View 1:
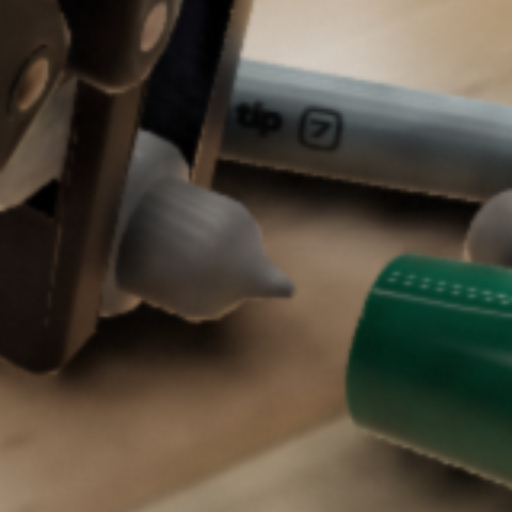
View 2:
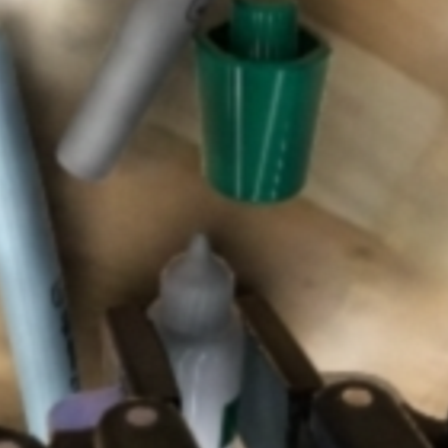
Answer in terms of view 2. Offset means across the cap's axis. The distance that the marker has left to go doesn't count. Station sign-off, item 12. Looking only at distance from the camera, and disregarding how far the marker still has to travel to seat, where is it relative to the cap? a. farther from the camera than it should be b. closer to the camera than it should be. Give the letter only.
a
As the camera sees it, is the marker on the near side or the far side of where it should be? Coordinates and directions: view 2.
the far side
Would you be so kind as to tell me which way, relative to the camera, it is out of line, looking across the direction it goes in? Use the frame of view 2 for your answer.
Away from the camera
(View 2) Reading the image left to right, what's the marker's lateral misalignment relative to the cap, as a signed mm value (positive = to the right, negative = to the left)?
-7.6 mm
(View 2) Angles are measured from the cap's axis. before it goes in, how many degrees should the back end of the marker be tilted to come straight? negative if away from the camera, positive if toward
-8°
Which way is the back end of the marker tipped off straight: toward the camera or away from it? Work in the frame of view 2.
The back end is tipped toward the camera.
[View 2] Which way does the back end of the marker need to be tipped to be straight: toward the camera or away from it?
The back end needs to be tipped away from the camera.
